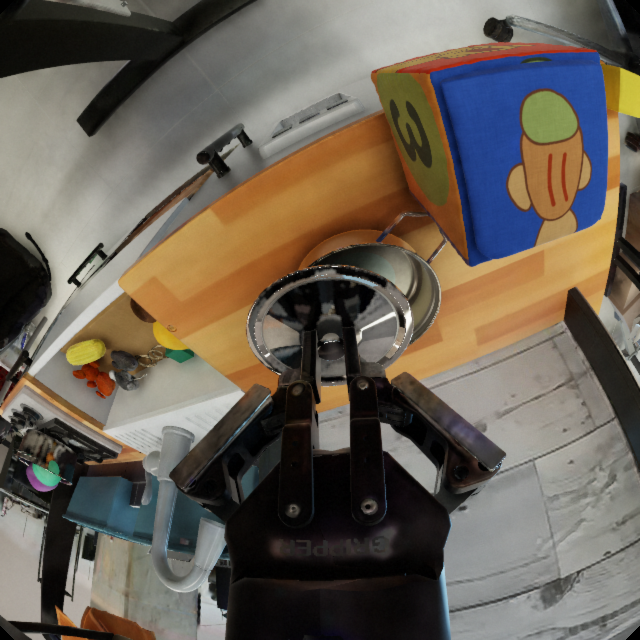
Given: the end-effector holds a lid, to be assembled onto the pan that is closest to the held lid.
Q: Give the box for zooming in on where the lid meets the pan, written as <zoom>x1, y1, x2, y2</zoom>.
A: <zoom>130, 120, 490, 480</zoom>
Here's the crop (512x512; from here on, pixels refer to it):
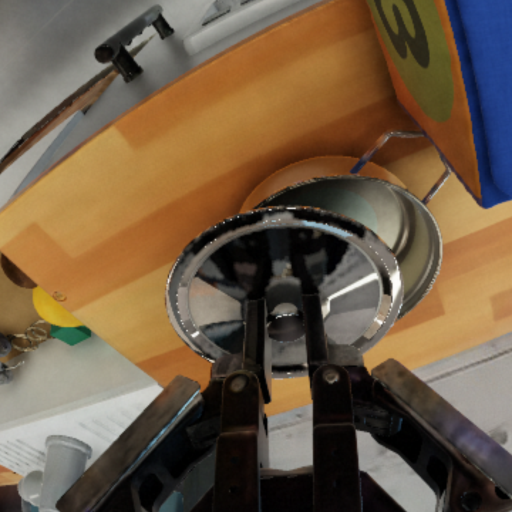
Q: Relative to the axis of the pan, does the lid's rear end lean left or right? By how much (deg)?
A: left, 1 degree
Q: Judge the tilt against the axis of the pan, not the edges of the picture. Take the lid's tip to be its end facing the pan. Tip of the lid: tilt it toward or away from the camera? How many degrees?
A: Toward, 2°
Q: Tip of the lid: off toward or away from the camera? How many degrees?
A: Away, 2°
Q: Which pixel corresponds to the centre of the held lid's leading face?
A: (285, 304)
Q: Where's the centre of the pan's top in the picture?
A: (335, 273)
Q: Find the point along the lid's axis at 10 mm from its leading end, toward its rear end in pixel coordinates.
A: (286, 322)
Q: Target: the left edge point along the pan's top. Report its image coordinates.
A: (224, 290)
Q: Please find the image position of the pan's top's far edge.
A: (340, 342)
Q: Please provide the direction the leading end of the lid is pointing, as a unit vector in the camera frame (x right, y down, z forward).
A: [-0.02, -0.68, 0.73]
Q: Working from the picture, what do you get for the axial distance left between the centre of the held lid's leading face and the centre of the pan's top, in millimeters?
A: 15.0 mm
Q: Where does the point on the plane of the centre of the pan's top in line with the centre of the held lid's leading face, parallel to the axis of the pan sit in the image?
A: (283, 279)
